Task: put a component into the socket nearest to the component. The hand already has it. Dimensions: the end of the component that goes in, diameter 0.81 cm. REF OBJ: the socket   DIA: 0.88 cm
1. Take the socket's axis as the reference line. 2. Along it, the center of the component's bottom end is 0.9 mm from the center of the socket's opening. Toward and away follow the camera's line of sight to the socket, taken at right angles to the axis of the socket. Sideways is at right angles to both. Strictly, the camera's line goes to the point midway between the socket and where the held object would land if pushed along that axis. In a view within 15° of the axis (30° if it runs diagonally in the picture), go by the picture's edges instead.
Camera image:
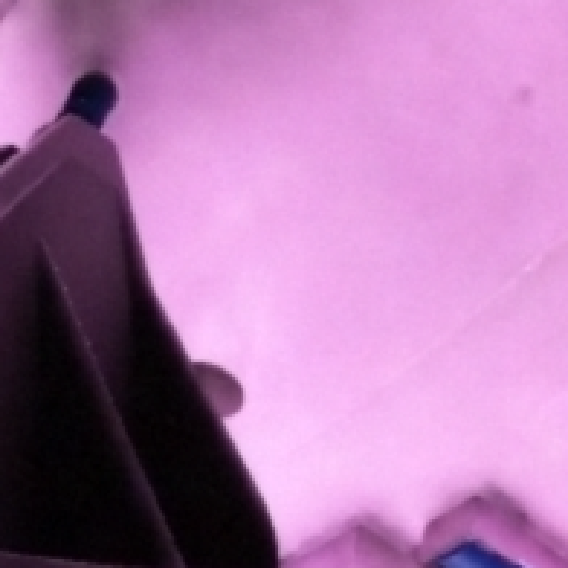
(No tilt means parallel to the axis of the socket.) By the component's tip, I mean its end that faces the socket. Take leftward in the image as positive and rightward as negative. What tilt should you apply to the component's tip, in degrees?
-9.1°

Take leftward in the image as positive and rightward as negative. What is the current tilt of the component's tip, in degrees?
9.1°
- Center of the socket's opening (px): (95, 92)
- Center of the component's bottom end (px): (93, 93)
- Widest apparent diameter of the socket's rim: 47 px
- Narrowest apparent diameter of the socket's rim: 38 px
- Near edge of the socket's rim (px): (109, 77)
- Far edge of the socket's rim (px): (82, 106)
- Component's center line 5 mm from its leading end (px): (87, 106)
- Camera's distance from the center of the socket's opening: 17.2 cm
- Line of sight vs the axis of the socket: 34.6°
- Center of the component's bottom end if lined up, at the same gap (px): (93, 94)
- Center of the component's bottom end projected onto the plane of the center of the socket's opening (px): (95, 91)
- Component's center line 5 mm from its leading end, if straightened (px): (83, 104)
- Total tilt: 9.5°
